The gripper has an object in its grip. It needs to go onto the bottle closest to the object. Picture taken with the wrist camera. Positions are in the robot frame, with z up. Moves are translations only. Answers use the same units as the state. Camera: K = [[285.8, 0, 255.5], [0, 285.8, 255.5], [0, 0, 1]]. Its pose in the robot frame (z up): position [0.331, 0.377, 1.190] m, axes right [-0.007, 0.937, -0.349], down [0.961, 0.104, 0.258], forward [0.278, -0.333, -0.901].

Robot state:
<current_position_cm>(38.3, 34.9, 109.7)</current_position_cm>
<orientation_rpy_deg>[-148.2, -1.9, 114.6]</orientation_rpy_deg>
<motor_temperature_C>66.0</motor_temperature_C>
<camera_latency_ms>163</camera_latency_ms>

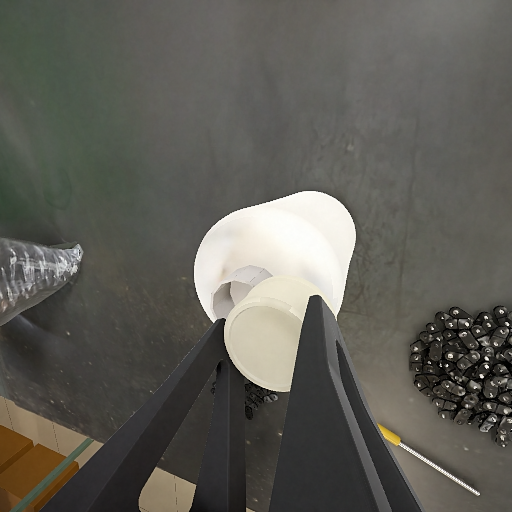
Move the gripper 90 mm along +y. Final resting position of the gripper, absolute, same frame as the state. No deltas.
(38.3, 43.9, 109.7)
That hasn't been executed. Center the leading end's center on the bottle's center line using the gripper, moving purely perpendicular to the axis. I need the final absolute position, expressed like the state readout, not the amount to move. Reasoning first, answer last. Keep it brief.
Now at (38.3, 34.9, 109.7)
Move by (0.4, -2.7, 0.0)
x: 38.3 + 0.4 = 38.7
y: 34.9 - 2.7 = 32.2
z: 109.7 + 0.0 = 109.7
Answer: (38.7, 32.2, 109.7)
